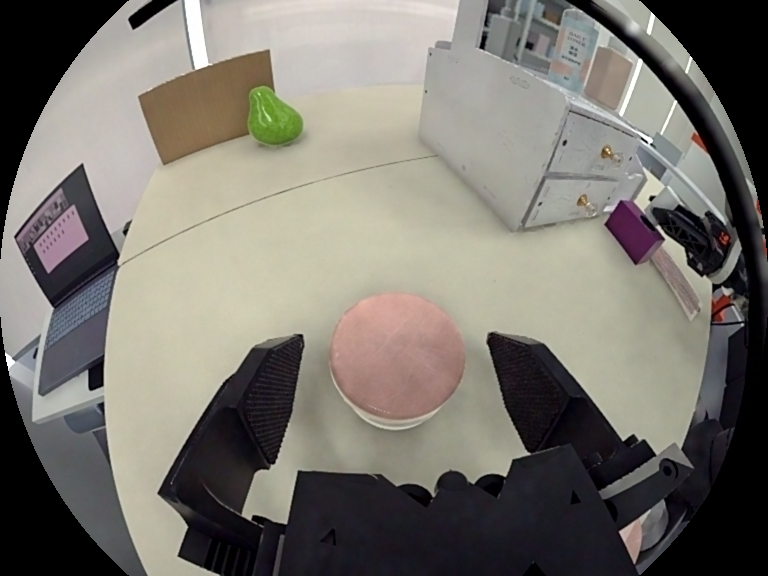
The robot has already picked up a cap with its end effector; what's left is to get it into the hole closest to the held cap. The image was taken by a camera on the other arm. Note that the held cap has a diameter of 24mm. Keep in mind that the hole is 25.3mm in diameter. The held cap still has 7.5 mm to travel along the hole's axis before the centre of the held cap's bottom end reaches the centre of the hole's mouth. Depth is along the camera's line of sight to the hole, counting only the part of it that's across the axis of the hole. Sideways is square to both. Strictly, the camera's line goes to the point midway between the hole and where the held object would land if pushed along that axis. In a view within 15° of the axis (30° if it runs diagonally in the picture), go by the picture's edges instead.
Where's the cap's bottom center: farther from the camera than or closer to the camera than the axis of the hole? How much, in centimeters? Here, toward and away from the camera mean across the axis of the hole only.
Hard to tell from this view: somewhere between 1.00 cm closer and 1.00 cm farther. A closer look or another angle would help.
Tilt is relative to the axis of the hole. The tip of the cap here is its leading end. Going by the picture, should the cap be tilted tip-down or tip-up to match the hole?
tip-down
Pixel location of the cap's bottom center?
[650, 217]
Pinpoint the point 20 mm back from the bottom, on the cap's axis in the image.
[661, 206]
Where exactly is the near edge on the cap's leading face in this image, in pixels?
[649, 220]
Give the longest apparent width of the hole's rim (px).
22
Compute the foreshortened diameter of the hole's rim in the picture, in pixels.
5
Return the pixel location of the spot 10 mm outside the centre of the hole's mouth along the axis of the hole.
[652, 216]
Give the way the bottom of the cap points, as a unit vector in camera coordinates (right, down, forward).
[-0.09, 0.47, 0.88]
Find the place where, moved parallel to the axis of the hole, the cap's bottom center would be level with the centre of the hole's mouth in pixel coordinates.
[647, 222]
